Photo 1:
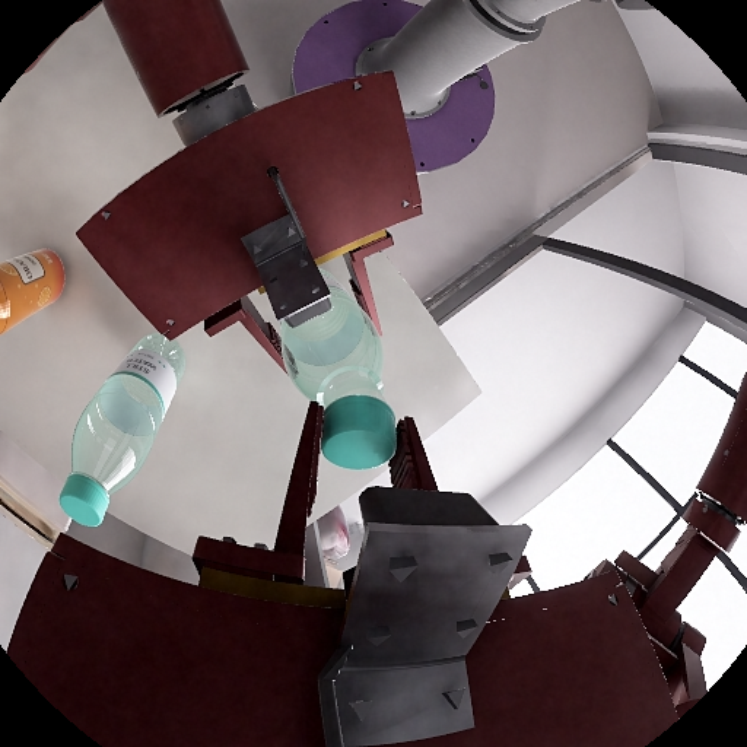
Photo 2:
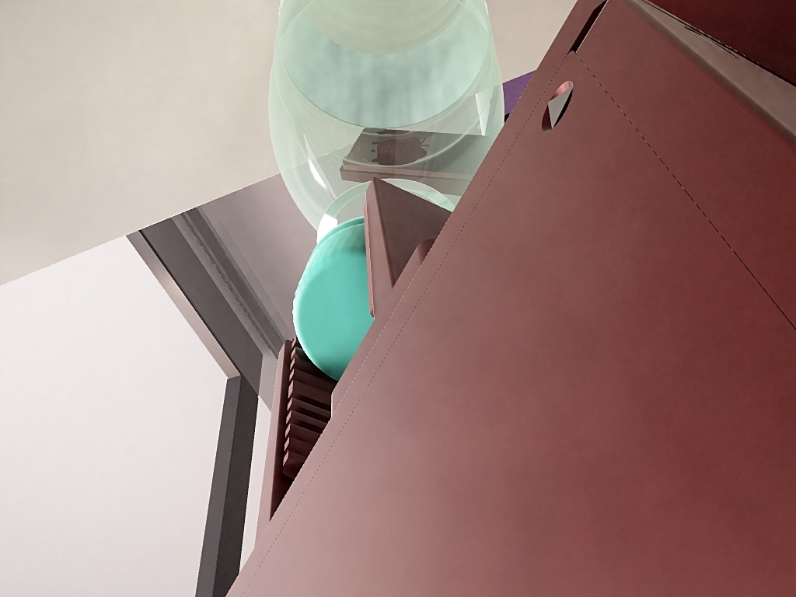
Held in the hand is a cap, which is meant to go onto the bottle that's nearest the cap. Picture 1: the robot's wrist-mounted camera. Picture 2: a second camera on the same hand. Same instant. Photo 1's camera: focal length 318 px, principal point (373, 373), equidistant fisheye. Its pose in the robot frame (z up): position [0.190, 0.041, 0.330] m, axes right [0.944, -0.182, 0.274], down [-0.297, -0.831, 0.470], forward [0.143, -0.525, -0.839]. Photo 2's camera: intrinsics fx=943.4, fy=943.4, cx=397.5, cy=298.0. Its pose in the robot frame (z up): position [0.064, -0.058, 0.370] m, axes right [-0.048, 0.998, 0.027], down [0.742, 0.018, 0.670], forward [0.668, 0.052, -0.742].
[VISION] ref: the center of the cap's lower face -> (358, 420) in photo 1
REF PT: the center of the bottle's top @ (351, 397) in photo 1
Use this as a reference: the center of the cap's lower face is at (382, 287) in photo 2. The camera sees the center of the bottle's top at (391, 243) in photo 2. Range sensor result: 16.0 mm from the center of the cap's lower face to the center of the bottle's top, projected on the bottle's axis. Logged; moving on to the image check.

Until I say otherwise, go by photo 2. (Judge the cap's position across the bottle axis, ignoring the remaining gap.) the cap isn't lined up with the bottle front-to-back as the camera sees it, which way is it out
forward, toward the camera
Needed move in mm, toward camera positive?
-0.9 mm
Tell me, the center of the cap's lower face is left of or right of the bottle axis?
left
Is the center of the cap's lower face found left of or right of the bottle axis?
left
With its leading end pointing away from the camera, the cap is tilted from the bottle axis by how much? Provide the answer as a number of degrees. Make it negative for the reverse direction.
17
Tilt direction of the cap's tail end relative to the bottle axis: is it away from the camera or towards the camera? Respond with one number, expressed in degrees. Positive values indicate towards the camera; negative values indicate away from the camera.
17
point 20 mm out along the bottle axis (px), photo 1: (361, 421)
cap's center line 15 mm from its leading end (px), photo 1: (358, 447)
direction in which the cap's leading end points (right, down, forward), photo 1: [-0.03, -0.66, 0.75]
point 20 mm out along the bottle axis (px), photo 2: (393, 303)
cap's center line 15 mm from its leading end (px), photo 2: (372, 318)
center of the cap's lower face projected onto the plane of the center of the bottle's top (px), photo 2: (381, 240)
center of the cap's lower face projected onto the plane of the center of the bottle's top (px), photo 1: (350, 401)
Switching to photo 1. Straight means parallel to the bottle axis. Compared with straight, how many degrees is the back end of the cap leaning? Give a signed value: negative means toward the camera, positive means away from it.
+8°
